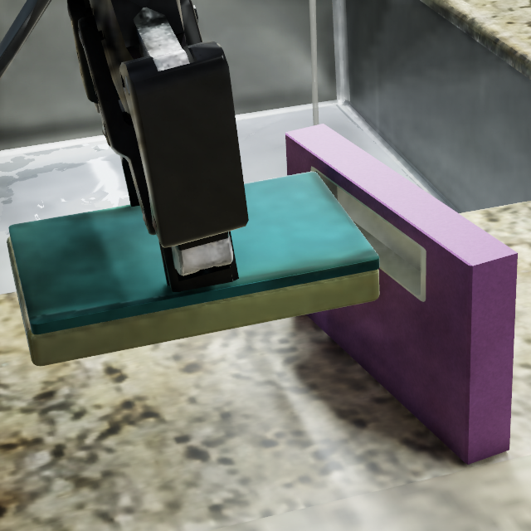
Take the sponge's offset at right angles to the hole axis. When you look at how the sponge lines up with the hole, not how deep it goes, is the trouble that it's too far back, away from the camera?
No

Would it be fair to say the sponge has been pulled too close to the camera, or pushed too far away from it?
pulled

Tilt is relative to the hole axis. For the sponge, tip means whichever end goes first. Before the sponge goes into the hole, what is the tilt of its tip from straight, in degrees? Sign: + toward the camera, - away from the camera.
+10°

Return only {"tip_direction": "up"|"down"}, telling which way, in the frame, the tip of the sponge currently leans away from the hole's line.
{"tip_direction": "down"}

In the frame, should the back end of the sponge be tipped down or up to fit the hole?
down

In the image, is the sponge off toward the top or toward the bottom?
Top

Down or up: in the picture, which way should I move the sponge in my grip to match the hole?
down
